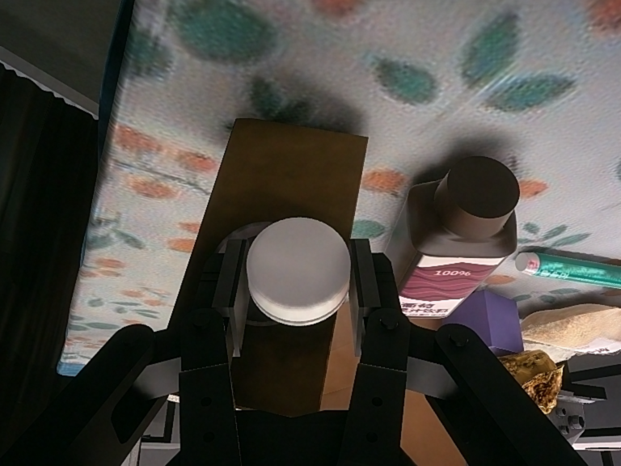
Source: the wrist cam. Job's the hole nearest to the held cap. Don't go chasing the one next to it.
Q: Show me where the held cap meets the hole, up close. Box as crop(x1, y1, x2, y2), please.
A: crop(180, 110, 510, 440)
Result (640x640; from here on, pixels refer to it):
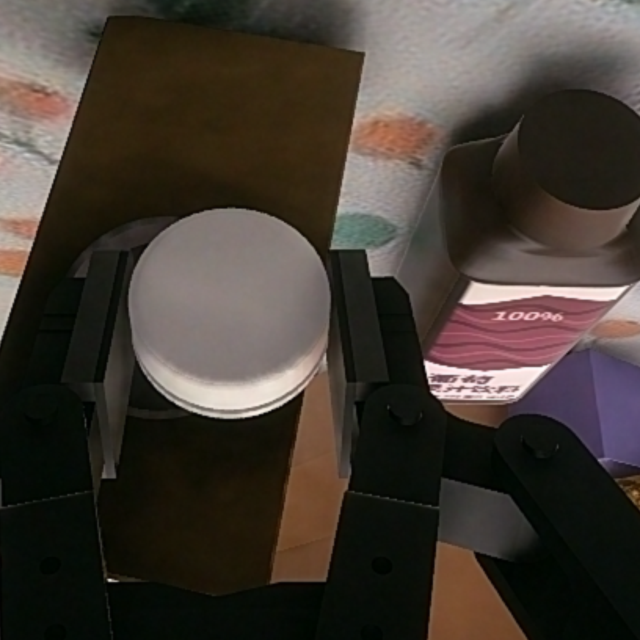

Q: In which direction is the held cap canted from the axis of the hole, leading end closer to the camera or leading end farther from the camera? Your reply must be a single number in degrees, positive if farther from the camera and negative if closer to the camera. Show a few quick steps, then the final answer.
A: Leading end at (230, 324)
10 mm back along its center line: (229, 301)
If it were straight, that would be at (230, 305)
The difference has a component of 4.2 px farther from the camera
At about 5.15 px/mm, that's 4.2 / 5.15 = 0.8 mm
Its tail end leans asin(0.8 / 10) = 5° that way, so its leading end points closer to the camera
Answer: -5

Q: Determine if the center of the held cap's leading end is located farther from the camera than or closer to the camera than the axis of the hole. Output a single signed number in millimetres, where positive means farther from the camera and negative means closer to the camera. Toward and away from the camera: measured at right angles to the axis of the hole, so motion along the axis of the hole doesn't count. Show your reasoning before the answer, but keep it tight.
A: Leading end at (230, 324), hole at (162, 312)
Gap along the axis ≈ 7.0 mm
Pushed straight in, it lands at (231, 337)
Its miss has a component of 33.8 px closer to the camera
Scale that way ≈ 4.74 px/mm
Offset = 33.8 / 4.74 = 7.1 mm
Answer: -7.1

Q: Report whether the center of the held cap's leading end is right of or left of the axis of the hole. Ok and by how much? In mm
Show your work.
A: Leading end at (230, 324), hole at (162, 312)
Gap along the axis ≈ 7.0 mm
Pushed straight in, it lands at (231, 337)
Its miss has a component of 64.7 px right
Scale that way ≈ 5.06 px/mm
Offset = 64.7 / 5.06 = 12.8 mm
Answer: 12.8 mm right

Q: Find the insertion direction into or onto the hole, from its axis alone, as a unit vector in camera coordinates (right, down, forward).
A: [-0.01, 0.43, 0.90]

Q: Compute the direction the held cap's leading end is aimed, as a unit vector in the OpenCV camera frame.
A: [0.00, 0.50, 0.86]

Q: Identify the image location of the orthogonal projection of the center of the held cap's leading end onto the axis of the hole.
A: (159, 299)
